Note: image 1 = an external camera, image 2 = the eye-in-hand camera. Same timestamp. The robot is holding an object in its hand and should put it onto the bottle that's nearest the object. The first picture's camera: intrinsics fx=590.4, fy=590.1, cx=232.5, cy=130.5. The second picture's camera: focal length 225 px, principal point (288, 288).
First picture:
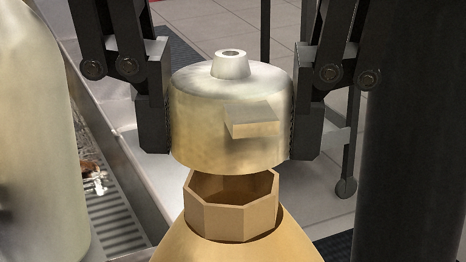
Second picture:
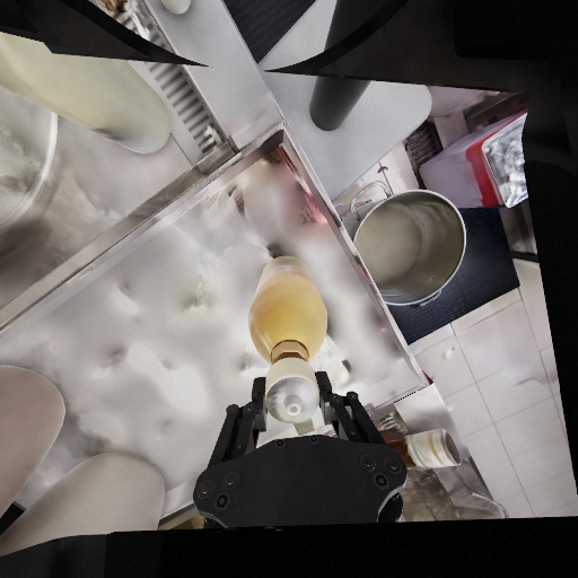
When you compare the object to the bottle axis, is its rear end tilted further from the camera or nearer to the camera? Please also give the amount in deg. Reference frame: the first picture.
further, 5 degrees
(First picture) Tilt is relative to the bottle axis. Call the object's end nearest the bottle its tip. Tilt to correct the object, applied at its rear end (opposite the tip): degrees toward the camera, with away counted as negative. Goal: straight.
5°
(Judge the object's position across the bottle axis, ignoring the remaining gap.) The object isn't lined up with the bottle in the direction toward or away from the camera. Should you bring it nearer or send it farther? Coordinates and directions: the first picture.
Farther
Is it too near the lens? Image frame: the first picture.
Yes
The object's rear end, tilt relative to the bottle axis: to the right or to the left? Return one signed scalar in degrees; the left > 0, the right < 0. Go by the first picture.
-1
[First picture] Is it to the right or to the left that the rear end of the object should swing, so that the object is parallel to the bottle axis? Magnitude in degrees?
left, 1 degree
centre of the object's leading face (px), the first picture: (230, 149)
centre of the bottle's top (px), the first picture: (231, 180)
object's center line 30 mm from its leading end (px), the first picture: (230, 55)
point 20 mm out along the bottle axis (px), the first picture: (230, 125)
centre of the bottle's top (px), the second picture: (289, 366)
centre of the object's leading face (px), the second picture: (290, 379)
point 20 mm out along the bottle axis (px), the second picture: (291, 383)
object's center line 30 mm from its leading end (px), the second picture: (293, 408)
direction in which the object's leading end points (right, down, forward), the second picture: [-0.04, -0.21, 0.98]
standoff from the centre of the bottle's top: 12.5 mm
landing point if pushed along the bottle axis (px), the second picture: (290, 368)
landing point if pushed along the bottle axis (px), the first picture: (231, 183)
